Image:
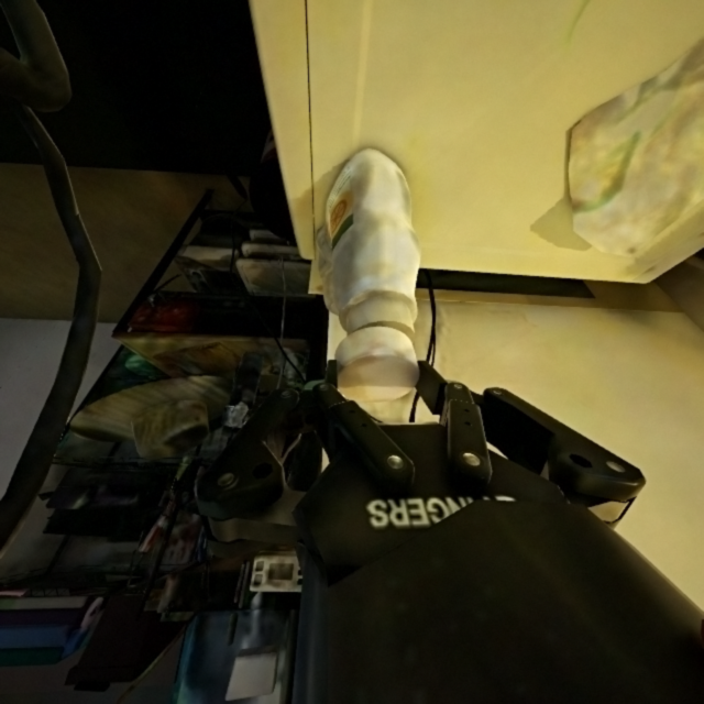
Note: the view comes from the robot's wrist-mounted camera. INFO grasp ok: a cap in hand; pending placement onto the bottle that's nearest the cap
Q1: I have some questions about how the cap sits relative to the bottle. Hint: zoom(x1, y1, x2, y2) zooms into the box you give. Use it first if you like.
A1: zoom(290, 280, 430, 420)
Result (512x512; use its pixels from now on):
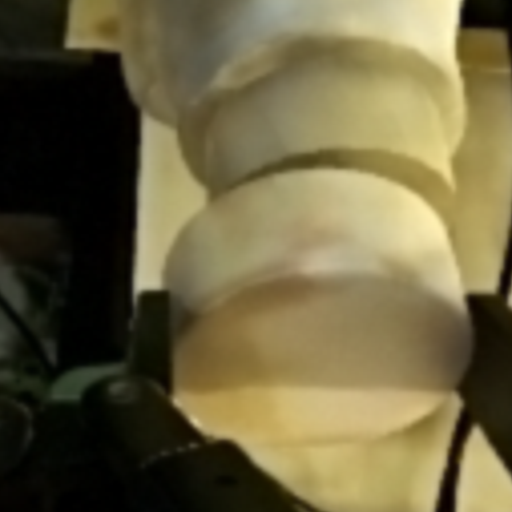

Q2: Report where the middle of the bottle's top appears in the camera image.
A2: (331,226)

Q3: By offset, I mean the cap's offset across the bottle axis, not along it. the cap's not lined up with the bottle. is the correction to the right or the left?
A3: to the right

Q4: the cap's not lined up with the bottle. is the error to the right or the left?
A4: to the left

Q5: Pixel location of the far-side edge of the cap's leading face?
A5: (316,355)

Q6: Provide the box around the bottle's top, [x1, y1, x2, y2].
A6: [208, 148, 456, 286]

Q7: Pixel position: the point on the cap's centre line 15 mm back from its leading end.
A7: (313,327)

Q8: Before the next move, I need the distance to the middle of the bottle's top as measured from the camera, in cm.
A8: 18.6 cm

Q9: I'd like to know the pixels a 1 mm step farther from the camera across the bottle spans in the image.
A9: 2.4

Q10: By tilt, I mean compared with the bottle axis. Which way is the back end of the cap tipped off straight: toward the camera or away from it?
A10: The back end is tipped toward the camera.

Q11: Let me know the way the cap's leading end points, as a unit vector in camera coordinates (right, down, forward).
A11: [-0.04, -0.73, 0.68]

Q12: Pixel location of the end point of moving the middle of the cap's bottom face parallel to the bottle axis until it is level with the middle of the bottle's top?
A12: (300,228)

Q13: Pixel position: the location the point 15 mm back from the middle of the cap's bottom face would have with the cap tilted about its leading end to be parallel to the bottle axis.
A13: (311,334)

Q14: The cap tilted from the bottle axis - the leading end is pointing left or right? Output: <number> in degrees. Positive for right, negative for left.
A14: -2

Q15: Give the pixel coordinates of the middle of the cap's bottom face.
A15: (305,272)

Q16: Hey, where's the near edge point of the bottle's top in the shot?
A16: (325,148)
